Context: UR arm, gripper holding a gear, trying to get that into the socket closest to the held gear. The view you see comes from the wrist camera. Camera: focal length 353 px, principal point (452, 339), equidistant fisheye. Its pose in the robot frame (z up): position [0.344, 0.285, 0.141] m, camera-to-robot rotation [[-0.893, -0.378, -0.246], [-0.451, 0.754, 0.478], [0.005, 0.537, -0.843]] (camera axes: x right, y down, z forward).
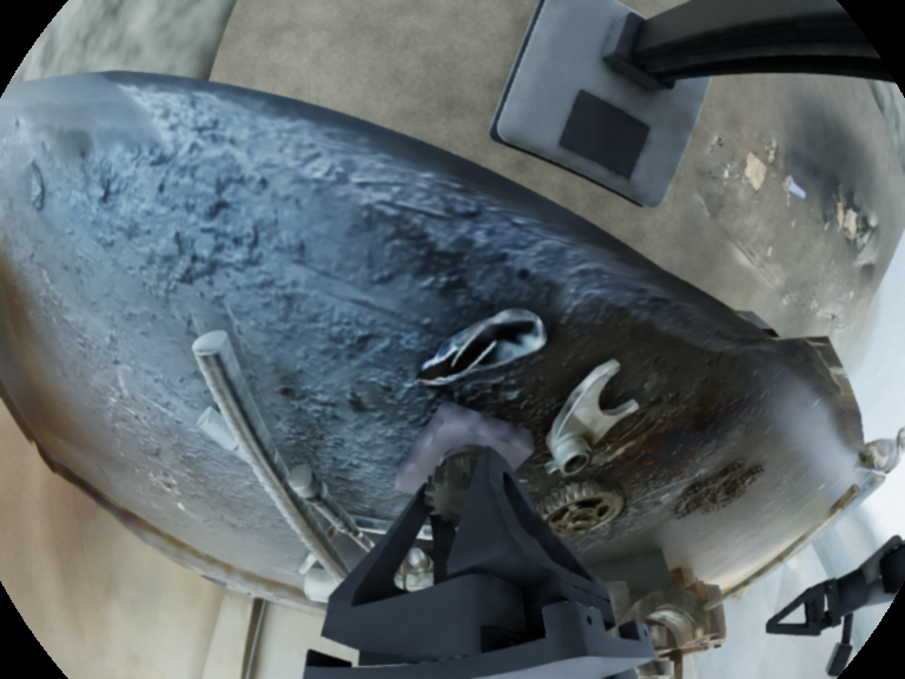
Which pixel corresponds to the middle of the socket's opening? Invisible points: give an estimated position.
(469, 463)
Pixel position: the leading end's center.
(469, 470)
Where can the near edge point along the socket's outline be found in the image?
(469, 444)
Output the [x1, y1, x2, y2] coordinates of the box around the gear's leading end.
[439, 447, 500, 491]
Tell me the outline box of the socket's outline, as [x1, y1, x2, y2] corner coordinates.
[440, 444, 499, 479]
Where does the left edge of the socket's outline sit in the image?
(440, 464)
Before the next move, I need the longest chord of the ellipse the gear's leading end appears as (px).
61 px
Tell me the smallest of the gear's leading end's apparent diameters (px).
44 px
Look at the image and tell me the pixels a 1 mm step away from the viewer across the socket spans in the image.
1.1
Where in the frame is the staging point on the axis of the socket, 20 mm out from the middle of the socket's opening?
(471, 495)
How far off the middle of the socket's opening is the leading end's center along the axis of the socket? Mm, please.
9.9 mm
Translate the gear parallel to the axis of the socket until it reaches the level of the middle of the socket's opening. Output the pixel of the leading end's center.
(468, 455)
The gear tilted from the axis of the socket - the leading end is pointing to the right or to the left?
Right
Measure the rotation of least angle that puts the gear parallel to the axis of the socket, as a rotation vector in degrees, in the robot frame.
[-8, -9, 0]
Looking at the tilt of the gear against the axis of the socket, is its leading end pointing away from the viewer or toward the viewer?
Away
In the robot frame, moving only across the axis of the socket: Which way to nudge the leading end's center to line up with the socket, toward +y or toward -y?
+y
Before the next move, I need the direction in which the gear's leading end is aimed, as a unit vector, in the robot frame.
[-0.16, 0.13, -0.98]
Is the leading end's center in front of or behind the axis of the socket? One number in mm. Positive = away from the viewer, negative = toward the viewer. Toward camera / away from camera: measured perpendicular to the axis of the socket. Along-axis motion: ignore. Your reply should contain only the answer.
-6.8
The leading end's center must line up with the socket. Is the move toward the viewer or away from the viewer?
Away
